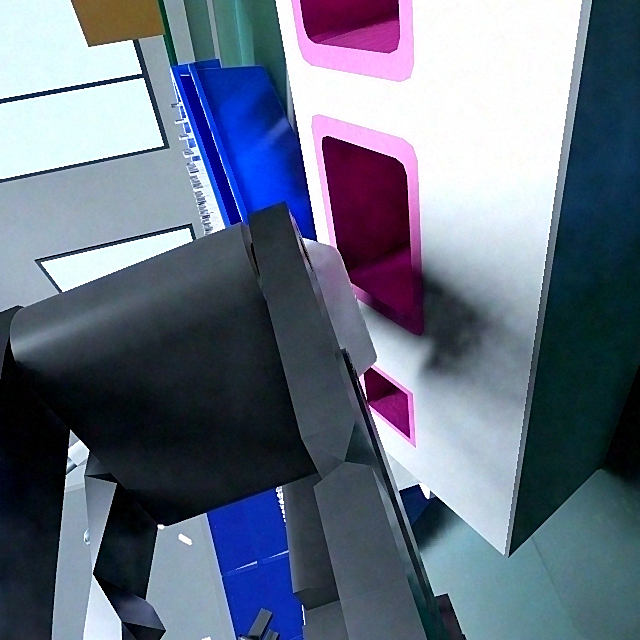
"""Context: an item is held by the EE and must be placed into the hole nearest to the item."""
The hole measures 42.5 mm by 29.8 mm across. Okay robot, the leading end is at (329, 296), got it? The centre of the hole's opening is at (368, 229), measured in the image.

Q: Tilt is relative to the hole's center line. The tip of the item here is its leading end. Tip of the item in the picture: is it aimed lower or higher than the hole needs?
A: higher

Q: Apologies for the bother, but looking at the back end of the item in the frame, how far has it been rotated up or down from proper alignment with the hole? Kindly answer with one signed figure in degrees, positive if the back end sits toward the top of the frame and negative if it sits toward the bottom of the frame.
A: -8°

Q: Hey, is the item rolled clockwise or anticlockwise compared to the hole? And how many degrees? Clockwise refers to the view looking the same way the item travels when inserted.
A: anticlockwise, 8 deg

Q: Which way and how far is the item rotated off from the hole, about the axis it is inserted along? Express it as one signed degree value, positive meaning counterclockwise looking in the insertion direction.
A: +8°

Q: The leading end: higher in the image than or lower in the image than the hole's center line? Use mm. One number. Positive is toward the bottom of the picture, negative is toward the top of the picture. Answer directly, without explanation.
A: 10.2

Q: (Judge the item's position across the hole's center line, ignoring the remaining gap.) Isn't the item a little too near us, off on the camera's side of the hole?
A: No

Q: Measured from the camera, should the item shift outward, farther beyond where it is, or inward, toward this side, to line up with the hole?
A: Inward
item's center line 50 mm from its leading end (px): (176, 422)
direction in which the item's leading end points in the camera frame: [0.71, -0.59, 0.39]
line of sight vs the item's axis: 65 deg
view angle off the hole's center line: 58 deg
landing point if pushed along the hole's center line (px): (362, 277)
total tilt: 8 deg
